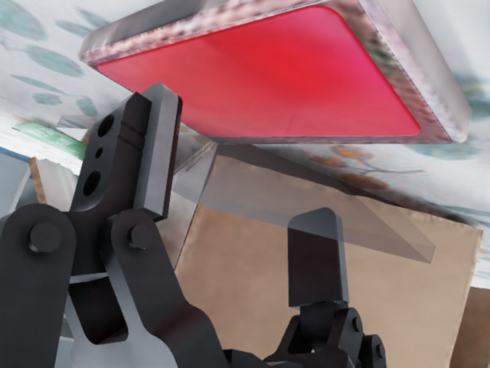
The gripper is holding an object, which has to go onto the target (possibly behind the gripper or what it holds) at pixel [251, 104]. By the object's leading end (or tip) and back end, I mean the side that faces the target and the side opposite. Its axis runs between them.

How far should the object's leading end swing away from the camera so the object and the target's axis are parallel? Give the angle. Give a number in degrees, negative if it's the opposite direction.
0
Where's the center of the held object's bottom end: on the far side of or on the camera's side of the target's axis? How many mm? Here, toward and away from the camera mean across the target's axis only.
5 mm to the far side
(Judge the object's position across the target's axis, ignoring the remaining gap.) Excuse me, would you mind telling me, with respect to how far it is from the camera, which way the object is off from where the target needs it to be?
Too far from the camera
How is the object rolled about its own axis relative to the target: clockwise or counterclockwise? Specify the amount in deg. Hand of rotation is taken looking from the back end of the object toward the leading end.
1 degree counterclockwise
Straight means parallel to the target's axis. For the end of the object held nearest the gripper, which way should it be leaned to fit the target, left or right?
right
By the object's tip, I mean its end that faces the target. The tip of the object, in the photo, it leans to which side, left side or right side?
right
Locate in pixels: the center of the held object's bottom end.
(227, 175)
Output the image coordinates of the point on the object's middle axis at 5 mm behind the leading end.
(222, 187)
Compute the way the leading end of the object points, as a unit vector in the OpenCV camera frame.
[0.37, -0.90, 0.20]
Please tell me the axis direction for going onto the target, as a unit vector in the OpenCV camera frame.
[0.30, -0.94, 0.19]
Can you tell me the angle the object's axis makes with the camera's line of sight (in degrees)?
78
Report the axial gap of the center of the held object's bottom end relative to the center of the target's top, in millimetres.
27
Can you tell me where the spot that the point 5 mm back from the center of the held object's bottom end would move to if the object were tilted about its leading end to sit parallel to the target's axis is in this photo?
(223, 188)
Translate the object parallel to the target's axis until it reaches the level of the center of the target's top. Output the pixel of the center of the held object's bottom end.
(249, 108)
